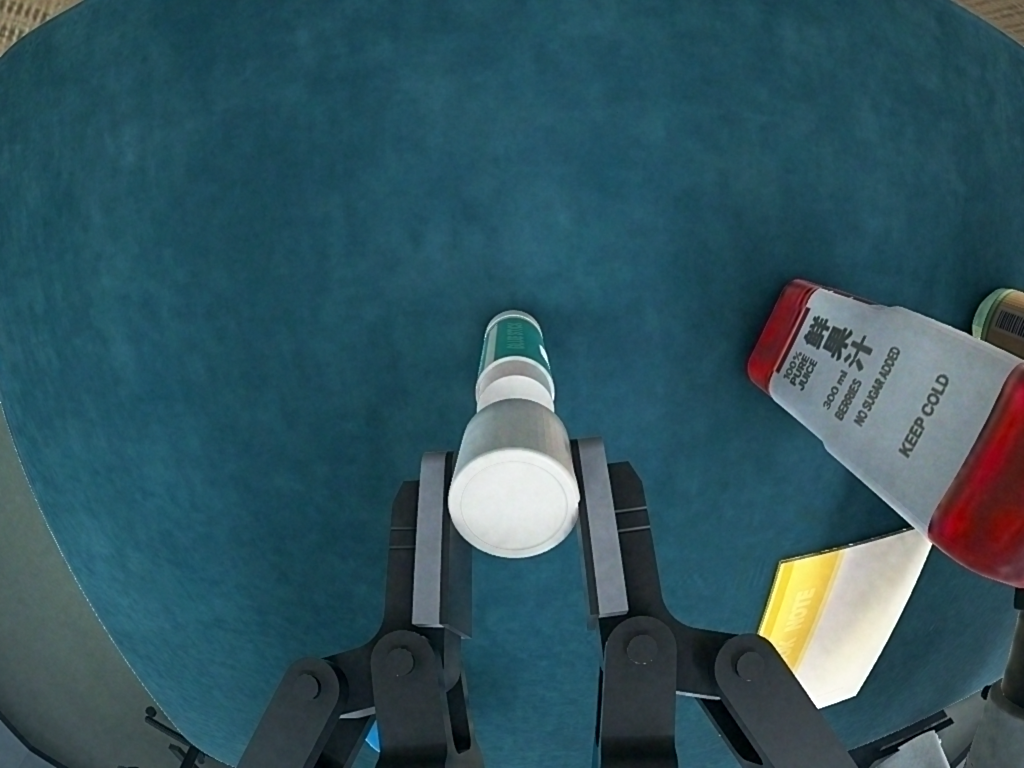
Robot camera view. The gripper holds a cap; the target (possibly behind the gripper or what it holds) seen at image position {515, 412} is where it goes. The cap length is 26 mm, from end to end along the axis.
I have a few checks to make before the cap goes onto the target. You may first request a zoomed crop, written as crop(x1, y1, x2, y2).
crop(380, 310, 650, 580)
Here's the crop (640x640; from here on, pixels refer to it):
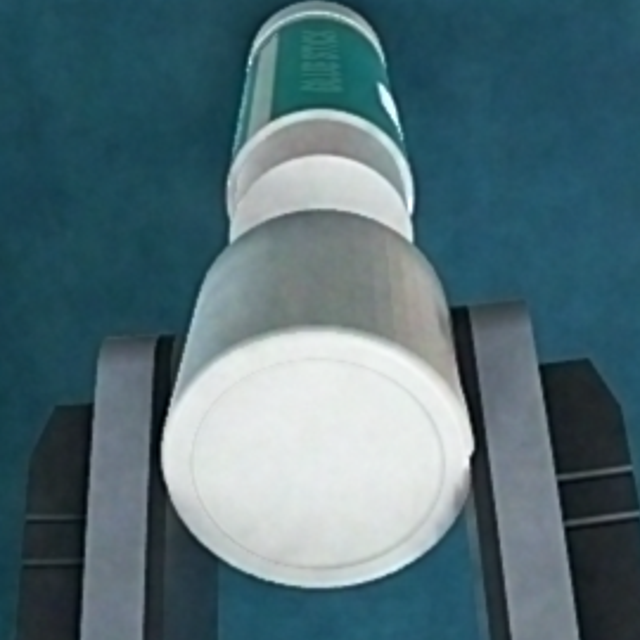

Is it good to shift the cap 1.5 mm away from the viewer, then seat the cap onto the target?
Yes. It's already straight, so go ahead.

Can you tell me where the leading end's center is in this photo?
[321, 326]

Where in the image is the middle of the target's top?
[321, 242]

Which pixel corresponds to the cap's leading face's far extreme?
[323, 434]

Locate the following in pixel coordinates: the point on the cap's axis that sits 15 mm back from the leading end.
[319, 402]

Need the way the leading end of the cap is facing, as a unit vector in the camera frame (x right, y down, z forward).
[0.02, -0.32, 0.95]

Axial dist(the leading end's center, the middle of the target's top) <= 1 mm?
No

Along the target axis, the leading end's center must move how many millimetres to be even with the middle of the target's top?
24.8 mm

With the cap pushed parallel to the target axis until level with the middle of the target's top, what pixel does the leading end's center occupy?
[320, 230]
